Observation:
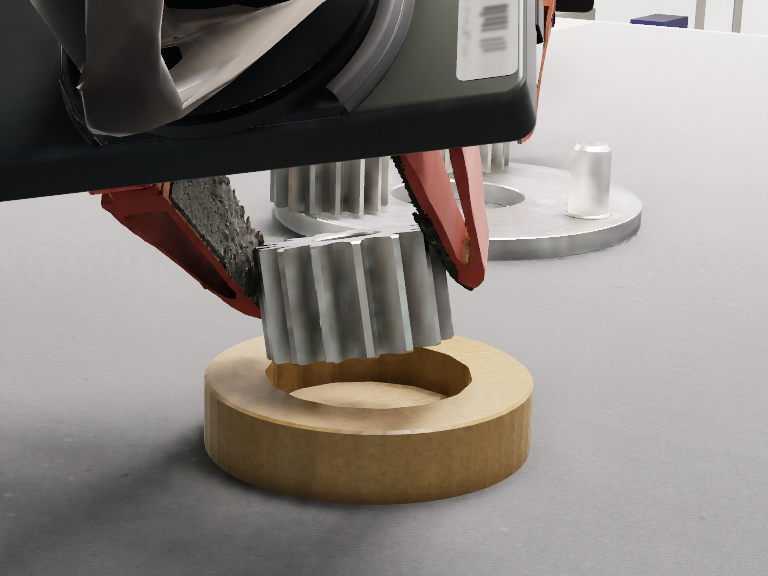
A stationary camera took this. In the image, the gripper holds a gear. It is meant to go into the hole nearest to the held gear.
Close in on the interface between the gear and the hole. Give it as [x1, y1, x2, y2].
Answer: [110, 136, 550, 576]
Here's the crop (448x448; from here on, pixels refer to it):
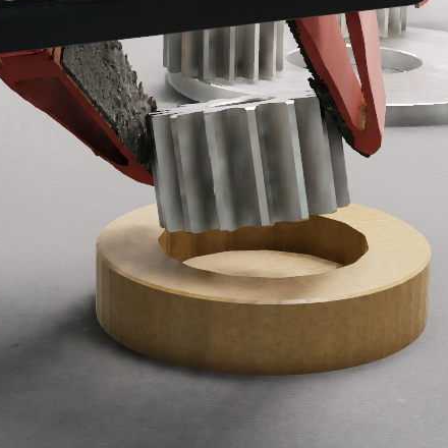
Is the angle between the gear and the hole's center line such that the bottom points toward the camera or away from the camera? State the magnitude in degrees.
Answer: toward, 10 degrees
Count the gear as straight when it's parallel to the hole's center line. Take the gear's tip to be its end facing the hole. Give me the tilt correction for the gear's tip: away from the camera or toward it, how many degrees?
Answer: Away from the camera, 10°
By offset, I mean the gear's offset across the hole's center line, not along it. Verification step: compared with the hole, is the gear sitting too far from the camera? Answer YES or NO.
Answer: NO
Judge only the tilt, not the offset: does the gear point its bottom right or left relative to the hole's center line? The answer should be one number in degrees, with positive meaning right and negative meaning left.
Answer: 9
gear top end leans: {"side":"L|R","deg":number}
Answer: {"side":"L","deg":9}
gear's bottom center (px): (255, 215)
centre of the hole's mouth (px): (263, 240)
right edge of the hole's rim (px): (369, 243)
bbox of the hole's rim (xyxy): [158, 209, 368, 277]
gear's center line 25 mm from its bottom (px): (240, 103)
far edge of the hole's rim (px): (264, 208)
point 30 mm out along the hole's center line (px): (267, 113)
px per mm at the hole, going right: 4.4
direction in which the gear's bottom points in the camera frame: [0.13, 0.99, 0.10]
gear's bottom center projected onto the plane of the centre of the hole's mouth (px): (254, 253)
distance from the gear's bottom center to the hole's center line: 0.0089 m
